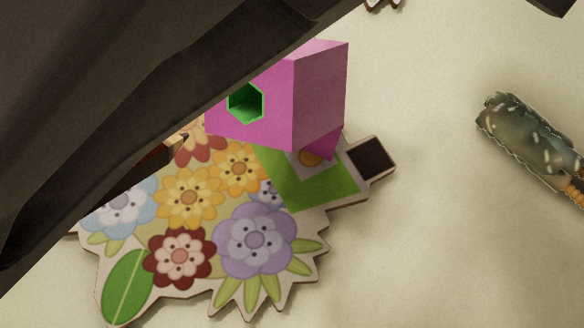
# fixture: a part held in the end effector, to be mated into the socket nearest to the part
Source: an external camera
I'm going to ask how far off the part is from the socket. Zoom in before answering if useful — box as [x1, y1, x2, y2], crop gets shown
[40, 0, 300, 260]
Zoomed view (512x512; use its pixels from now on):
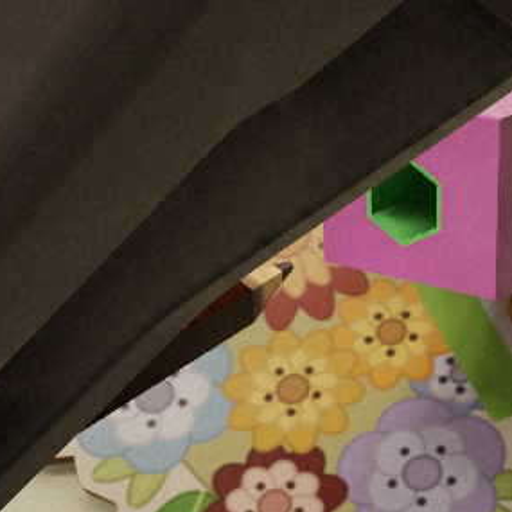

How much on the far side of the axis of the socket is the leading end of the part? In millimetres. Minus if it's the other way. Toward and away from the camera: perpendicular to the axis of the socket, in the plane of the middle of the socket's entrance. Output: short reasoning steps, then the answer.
Leading end at [291, 264], socket at [403, 200]
Gap along the axis ≈ 20.8 mm
Pushed straight in, it lands at [391, 223]
Its miss has a component of 19.7 px away from the camera
Scale that way ≈ 5.89 px/mm
Offset = 19.7 / 5.89 = 3.3 mm
Answer: 3.3

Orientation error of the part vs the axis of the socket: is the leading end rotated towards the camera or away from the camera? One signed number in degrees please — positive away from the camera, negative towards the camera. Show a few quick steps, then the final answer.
Leading end at [291, 264]
10 mm back along its center line: [248, 289]
If it were straight, that would be at [235, 287]
The difference has a component of 10.4 px towards the camera
At about 6.19 px/mm, that's 10.4 / 6.19 = 1.7 mm
Its rear end leans asin(1.7 / 10) = 10° that way, so its leading end points away from the camera
Answer: 10

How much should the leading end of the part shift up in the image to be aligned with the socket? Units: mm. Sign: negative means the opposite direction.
2.3

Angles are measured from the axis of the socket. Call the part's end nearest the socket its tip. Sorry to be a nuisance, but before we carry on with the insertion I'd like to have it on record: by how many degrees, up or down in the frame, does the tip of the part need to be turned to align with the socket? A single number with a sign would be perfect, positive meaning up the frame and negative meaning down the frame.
-4°

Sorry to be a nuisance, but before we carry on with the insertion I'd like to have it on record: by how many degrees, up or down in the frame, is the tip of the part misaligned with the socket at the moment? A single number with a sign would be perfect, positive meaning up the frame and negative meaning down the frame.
+4°
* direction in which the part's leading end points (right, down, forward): [0.34, -0.33, 0.88]
